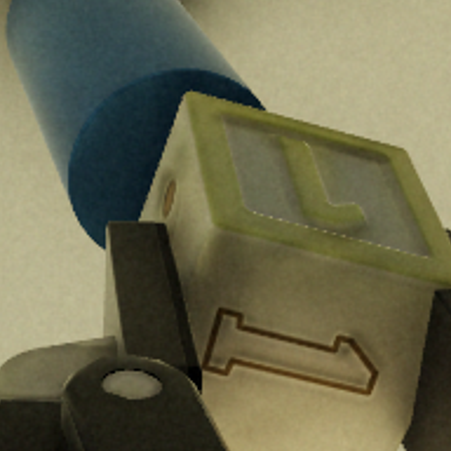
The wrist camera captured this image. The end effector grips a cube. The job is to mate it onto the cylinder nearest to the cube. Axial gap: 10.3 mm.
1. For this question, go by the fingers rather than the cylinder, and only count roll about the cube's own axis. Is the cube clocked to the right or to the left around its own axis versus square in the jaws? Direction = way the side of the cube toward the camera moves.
right
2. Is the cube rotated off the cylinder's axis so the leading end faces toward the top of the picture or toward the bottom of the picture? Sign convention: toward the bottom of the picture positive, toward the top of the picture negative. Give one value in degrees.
-4
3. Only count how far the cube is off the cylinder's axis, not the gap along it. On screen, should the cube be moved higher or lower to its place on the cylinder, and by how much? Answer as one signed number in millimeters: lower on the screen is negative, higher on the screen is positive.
+2.4 mm
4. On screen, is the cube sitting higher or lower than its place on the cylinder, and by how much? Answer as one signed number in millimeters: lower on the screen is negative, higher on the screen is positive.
-2.4 mm
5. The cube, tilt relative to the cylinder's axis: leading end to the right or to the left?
right
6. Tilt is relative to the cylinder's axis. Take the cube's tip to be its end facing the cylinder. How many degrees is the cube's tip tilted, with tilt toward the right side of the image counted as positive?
8°
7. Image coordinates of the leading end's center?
(257, 220)
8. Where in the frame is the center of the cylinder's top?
(176, 172)
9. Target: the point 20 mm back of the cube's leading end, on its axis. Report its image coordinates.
(284, 312)
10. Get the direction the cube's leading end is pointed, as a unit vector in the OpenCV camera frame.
[-0.02, -0.41, 0.91]
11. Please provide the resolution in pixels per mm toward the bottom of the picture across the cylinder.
6.9
